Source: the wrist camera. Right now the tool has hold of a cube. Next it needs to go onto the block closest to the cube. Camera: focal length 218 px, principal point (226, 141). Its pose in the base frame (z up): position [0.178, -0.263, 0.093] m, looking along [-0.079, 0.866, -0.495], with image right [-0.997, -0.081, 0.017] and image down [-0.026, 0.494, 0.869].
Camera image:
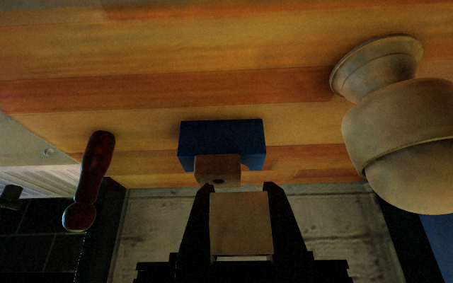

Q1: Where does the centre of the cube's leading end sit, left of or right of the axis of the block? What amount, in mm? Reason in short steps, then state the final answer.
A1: Leading end at (238, 199), block at (218, 182)
Gap along the axis ≈ 16.5 mm
Pushed straight on, it lands at (237, 171)
Its miss has a component of 19.1 px right
Scale that way ≈ 1.55 px/mm
Offset = 19.1 / 1.55 = 12.3 mm
Answer: right, 12.3 mm

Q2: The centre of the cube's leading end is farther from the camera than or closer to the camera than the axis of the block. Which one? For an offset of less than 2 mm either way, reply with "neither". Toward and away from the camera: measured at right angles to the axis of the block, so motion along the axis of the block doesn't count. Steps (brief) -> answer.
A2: Leading end at (238, 199), block at (218, 182)
Gap along the axis ≈ 16.5 mm
Pushed straight on, it lands at (237, 171)
Its miss has a component of 9.9 px closer to the camera
Scale that way ≈ 0.55 px/mm
Offset = 9.9 / 0.55 = 18.0 mm
Answer: closer

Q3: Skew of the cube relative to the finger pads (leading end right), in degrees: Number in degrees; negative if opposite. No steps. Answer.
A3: 0

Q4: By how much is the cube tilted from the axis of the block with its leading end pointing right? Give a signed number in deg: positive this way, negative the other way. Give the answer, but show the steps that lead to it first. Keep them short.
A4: Leading end at (238, 199)
20 mm back along its center line: (240, 237)
If it were straight, that would be at (240, 237)
The difference has a component of 0.2 px left
At about 1.91 px/mm, that's 0.2 / 1.91 = 0.1 mm
Its tail end leans asin(0.1 / 20) = 0° that way
Answer: 0

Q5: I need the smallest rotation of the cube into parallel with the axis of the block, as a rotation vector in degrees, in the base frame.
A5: [0, 0, 0]

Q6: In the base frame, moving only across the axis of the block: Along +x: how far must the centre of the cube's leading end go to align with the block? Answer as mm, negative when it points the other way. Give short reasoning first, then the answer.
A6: Move right ≈ -12.3 mm, along [-1.00, -0.09, 0.00]
Move farther from the camera ≈ 18.1 mm, along [-0.09, 1.00, 0.00]
x: -12.3 × -1.0 + 18.1 × -0.09 = 10.7 mm
Answer: 10.7

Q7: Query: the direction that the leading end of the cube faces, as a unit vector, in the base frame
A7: [-0.01, 0.00, -1.00]
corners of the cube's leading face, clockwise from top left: (209, 192), (267, 190), (262, 204), (215, 205)
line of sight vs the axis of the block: 71 degrees
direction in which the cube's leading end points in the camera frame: [-0.01, -0.87, 0.49]
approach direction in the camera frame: [-0.02, -0.87, 0.49]
